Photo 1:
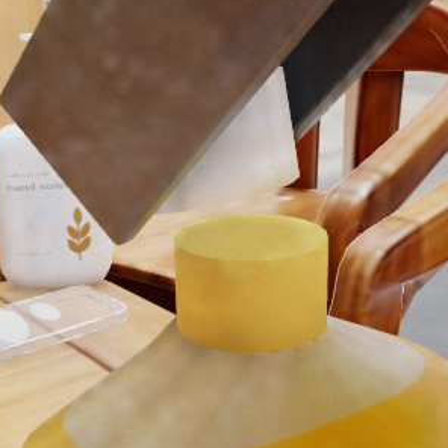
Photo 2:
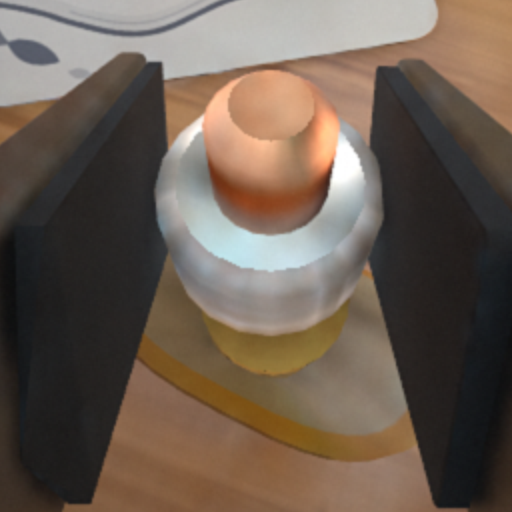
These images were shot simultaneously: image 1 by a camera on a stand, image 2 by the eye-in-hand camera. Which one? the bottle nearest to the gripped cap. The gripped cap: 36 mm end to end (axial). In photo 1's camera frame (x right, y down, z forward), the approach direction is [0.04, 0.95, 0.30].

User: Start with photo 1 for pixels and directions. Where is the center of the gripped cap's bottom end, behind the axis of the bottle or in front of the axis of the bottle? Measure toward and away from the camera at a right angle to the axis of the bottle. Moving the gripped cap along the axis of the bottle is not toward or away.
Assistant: Behind
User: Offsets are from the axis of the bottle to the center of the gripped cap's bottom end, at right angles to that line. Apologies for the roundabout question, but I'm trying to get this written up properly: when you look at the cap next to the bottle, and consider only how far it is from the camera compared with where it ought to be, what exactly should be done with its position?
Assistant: Move it closer to the camera
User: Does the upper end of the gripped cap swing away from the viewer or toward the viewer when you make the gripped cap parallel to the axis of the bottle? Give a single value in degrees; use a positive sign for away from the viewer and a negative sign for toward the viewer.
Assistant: -4
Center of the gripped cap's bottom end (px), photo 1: [206, 189]
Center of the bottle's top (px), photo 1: [250, 235]
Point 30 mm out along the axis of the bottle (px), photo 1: [247, 47]
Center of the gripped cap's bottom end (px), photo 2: [270, 239]
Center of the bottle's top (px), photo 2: [275, 294]
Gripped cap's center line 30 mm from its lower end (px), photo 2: [271, 135]
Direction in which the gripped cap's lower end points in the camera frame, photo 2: [-0.03, 0.45, 0.89]
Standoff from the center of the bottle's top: 7.1 mm
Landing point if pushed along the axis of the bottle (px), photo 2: [269, 250]
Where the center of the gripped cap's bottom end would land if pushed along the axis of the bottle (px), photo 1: [207, 230]
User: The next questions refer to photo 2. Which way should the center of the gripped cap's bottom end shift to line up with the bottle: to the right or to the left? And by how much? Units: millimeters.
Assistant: Right, 1.1 mm
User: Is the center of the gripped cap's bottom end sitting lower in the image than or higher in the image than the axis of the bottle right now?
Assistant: Higher
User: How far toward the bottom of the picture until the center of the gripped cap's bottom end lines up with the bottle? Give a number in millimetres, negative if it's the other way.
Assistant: 7.6
